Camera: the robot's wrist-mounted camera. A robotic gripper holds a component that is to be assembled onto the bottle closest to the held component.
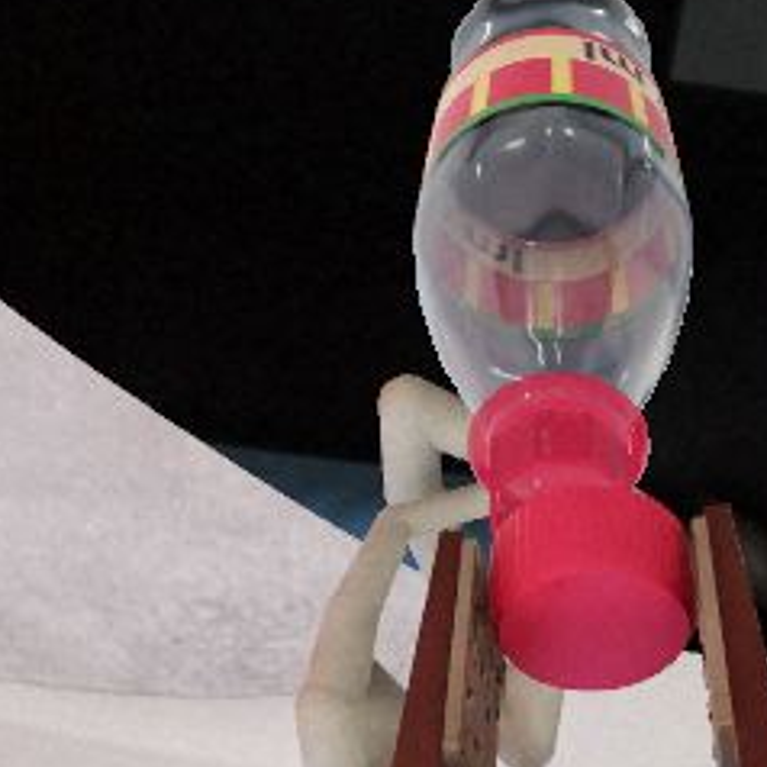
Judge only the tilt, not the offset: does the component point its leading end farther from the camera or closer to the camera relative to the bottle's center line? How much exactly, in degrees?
1° closer
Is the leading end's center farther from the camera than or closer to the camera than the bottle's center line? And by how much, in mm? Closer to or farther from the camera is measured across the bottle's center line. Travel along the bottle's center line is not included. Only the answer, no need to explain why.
3.4 mm closer
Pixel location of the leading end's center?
(590, 556)
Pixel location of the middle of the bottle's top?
(560, 512)
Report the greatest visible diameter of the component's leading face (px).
199
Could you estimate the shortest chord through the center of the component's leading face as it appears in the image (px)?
135
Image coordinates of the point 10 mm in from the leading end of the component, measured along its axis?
(592, 604)
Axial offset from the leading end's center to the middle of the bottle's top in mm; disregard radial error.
14.0 mm
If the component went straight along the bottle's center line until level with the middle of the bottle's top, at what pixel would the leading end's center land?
(586, 496)
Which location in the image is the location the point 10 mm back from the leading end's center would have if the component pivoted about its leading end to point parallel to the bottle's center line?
(593, 603)
